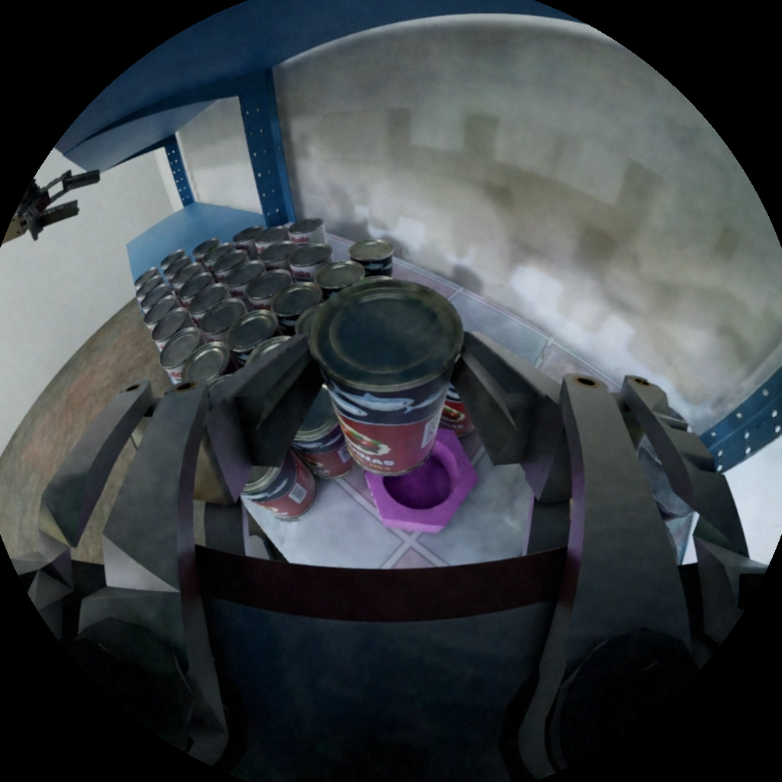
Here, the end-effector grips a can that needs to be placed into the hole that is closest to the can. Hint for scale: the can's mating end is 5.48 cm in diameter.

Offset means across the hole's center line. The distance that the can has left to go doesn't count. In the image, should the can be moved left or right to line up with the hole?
Right
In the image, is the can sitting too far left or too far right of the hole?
Left
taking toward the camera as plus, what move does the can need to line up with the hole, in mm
+6.3 mm
